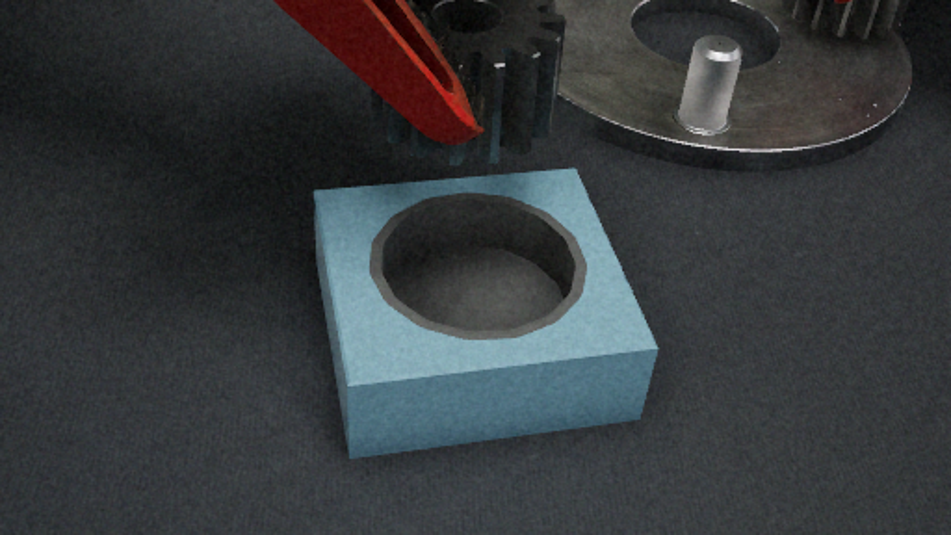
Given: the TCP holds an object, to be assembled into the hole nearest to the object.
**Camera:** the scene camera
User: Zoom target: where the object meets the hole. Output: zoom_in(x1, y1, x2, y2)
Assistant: zoom_in(220, 0, 740, 520)
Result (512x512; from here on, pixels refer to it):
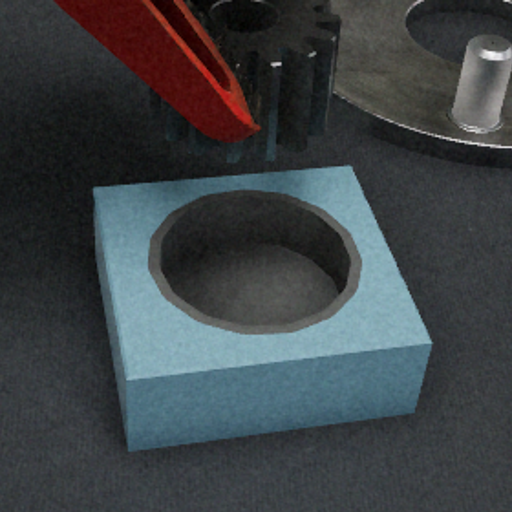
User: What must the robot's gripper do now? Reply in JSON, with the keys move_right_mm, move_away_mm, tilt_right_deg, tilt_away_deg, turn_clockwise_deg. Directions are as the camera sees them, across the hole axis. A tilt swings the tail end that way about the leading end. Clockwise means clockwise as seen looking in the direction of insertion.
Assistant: {"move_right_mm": 6.1, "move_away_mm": -22.5, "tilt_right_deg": 1, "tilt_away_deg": -1, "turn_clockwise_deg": 0}
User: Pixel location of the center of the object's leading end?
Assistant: (240, 110)
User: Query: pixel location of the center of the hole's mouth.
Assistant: (255, 257)
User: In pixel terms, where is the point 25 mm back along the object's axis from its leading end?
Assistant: (244, 14)
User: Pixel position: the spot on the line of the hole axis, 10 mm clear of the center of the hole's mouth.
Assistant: (258, 224)
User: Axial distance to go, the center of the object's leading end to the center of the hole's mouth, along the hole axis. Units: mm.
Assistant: 25 mm
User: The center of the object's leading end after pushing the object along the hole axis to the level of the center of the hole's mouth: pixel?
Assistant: (234, 195)
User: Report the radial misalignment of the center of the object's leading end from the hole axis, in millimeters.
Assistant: 23 mm
